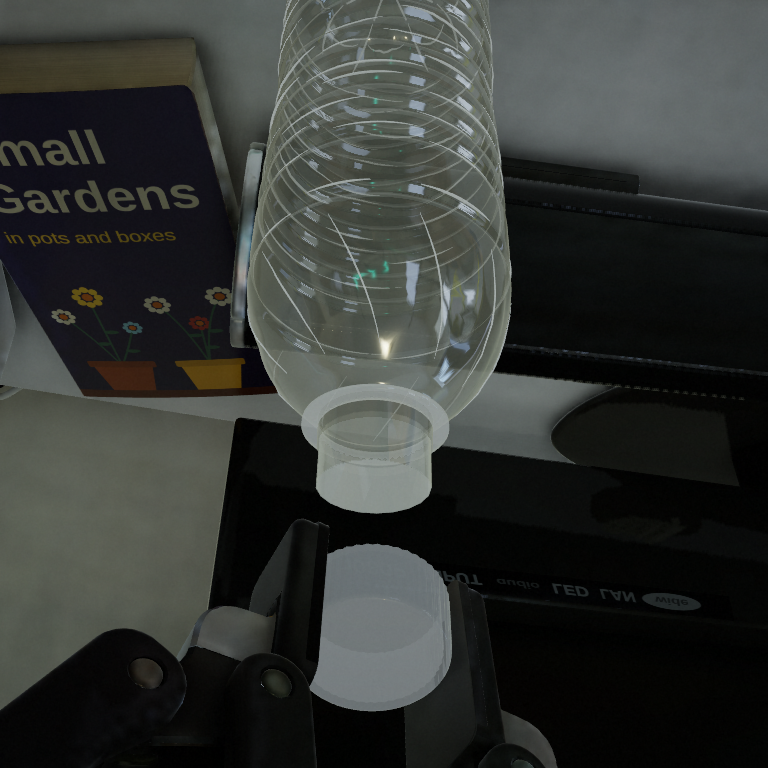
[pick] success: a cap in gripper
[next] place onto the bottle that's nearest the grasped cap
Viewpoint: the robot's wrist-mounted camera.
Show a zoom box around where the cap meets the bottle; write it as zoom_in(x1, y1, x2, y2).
zoom_in(110, 378, 500, 768)
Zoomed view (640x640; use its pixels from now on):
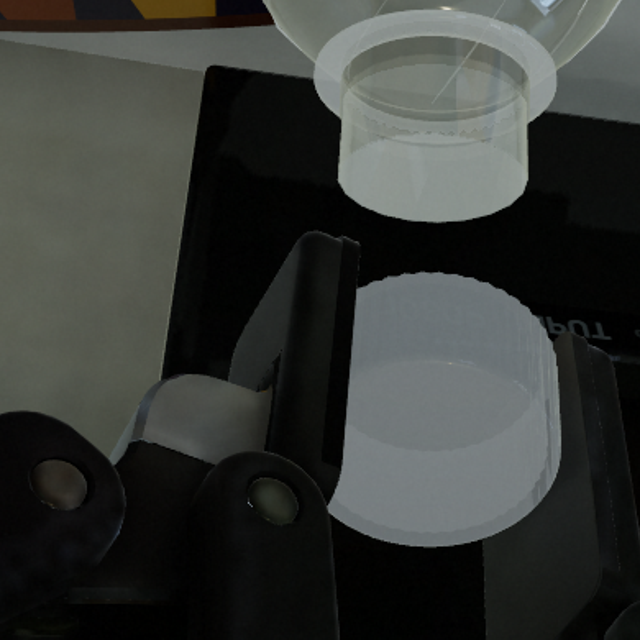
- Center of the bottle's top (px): (432, 180)
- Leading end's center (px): (430, 370)
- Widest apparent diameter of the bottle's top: 190 px
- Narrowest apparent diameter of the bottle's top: 89 px
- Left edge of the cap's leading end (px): (303, 367)
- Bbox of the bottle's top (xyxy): [337, 133, 527, 222]
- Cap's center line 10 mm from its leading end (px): (428, 435)
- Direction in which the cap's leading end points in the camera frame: [0.01, -0.48, 0.88]
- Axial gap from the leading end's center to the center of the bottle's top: 26 mm
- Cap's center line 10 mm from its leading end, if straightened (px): (427, 457)
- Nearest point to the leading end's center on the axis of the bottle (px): (426, 376)
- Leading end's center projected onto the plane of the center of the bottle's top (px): (435, 173)
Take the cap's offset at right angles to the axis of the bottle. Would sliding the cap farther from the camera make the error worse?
No
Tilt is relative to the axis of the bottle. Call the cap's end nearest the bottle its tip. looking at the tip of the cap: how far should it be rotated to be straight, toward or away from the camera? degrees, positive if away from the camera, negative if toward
-27°
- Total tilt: 27°
